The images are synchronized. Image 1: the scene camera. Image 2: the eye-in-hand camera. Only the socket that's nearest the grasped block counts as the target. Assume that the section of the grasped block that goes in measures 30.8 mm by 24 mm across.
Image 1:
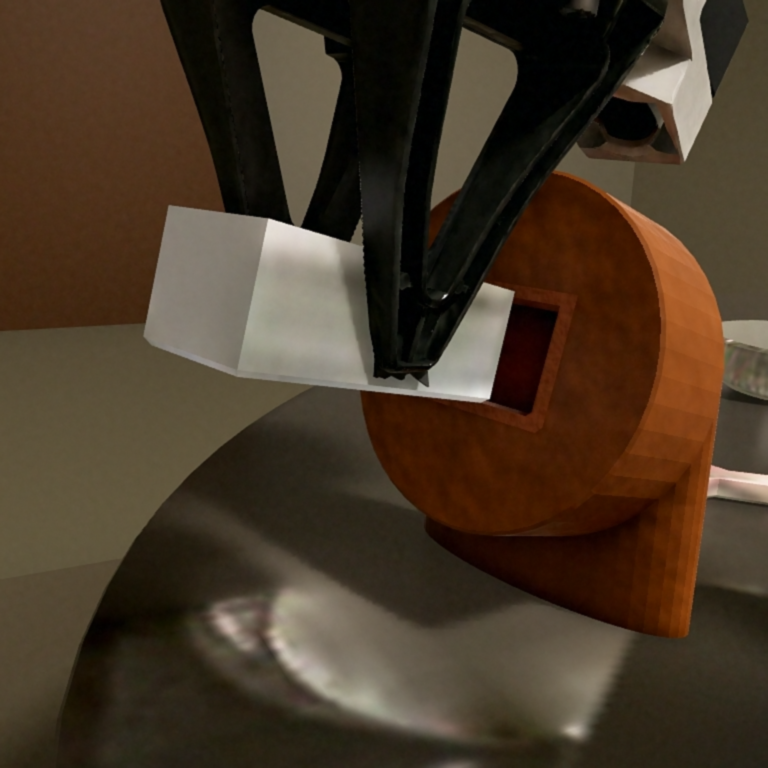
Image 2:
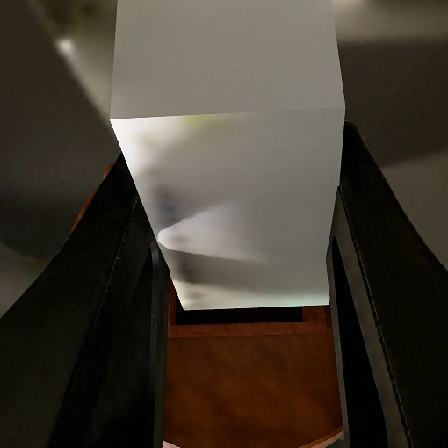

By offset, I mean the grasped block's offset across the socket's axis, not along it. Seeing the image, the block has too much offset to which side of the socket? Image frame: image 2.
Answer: The right

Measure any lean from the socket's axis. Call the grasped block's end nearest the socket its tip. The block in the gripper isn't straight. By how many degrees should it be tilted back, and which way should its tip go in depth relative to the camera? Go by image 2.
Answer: 3°, tip away from the camera
